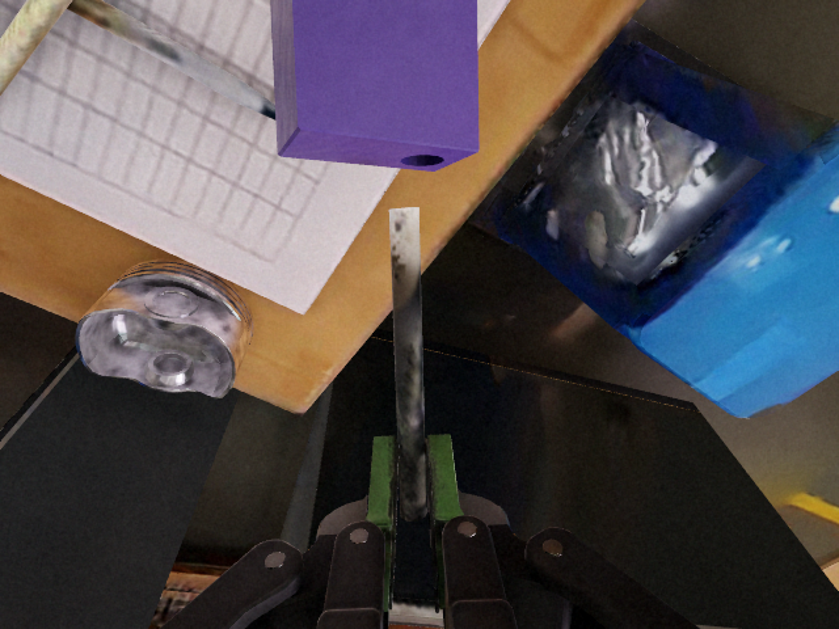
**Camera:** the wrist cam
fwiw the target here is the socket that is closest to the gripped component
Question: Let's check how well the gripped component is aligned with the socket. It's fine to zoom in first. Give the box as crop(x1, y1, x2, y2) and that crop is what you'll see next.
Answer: crop(290, 110, 520, 340)
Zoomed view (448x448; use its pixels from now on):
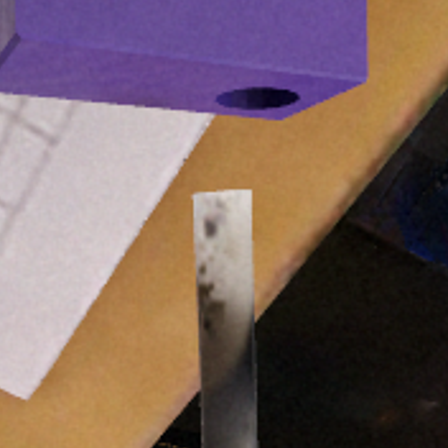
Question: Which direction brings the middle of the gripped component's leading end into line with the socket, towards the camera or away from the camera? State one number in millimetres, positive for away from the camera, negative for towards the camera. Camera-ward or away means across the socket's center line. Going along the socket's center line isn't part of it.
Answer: -1.8
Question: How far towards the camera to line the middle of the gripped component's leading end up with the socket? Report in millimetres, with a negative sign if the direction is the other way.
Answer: 1.8
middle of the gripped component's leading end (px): [221, 191]
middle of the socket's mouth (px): [257, 99]
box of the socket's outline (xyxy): [215, 87, 299, 109]
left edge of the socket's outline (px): [214, 100]
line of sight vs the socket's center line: 76°
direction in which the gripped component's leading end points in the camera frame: [-0.03, -0.98, -0.17]
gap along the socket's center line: 13.2 mm
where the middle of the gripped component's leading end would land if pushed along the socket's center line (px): [219, 103]
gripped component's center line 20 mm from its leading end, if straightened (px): [225, 322]
